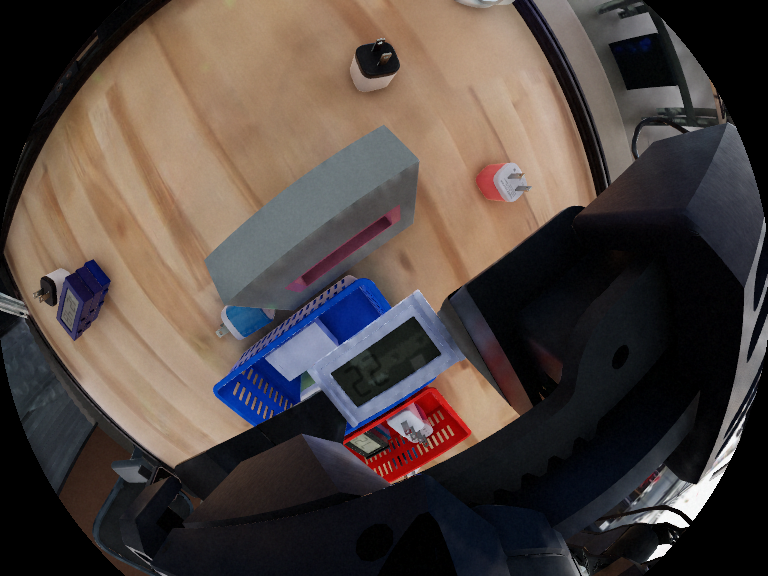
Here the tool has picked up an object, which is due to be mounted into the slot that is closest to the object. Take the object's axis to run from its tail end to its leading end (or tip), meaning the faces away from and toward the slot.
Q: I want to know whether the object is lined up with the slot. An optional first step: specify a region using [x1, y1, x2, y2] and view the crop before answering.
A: [100, 60, 460, 420]
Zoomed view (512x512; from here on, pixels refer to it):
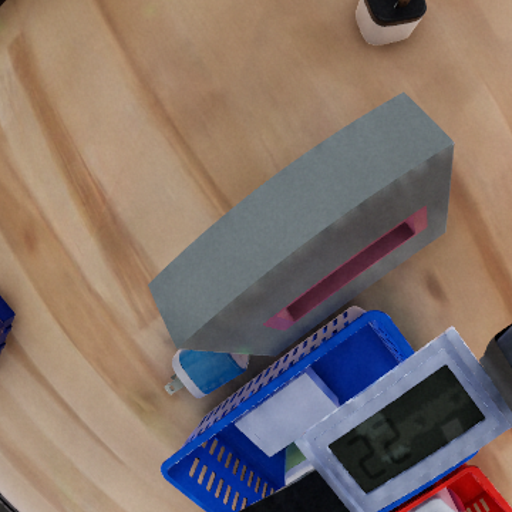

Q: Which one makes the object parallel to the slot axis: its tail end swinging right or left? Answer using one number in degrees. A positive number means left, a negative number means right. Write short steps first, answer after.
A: Leading end at (372, 384)
30 mm back along its center line: (431, 462)
If it were straight, that would be at (431, 465)
The difference has a component of 1.7 px right
At about 3.3 px/mm, that's 1.7 / 3.3 = 0.5 mm
Its tail end leans asin(0.5 / 30) = 1° that way, so its leading end points left
Answer: 1

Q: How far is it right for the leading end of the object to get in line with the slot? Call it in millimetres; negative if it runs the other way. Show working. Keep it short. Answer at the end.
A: Leading end at (372, 384), slot at (348, 271)
Gap along the axis ≈ 42.6 mm
Pushed straight in, it lands at (296, 272)
Its miss has a component of 43.4 px left
Scale that way ≈ 2.82 px/mm
Offset = 43.4 / 2.82 = 15.4 mm
Answer: 15.4

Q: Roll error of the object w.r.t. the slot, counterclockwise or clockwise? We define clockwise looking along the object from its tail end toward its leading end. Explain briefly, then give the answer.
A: Across its leading end, its midline runs from (301, 434) to (452, 326)
Matched to the slot, that would run from (298, 437) to (451, 326)
So it's rolled about 7° counterclockwise
Answer: counterclockwise

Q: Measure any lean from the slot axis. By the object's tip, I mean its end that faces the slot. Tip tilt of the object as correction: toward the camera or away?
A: As correction, the tip should be tilted 5° away from the camera.

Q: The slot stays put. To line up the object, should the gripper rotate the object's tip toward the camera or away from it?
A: Rotate the tip 5° away from the camera.

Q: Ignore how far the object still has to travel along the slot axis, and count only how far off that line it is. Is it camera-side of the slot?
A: Yes.

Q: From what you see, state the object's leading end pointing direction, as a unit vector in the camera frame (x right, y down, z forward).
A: [-0.59, -0.81, 0.03]
